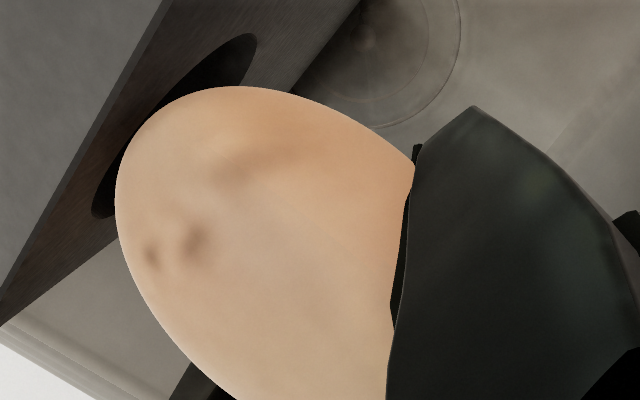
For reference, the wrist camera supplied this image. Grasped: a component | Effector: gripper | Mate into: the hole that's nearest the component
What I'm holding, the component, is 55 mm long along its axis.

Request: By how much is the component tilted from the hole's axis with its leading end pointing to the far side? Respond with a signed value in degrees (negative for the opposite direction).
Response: -8.1

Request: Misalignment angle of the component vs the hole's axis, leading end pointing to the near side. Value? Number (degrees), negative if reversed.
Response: +8.1

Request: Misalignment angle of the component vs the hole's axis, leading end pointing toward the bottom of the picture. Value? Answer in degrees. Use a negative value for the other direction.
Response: -0.3

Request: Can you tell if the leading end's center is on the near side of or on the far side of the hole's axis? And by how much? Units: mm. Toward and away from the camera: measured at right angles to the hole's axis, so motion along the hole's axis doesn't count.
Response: Near side, 20.1 mm
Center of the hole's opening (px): (179, 129)
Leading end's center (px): (144, 124)
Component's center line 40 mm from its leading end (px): (384, 330)
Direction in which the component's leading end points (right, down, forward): [-0.72, -0.65, -0.23]
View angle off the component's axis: 82.6°
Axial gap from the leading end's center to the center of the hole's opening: 1.1 mm
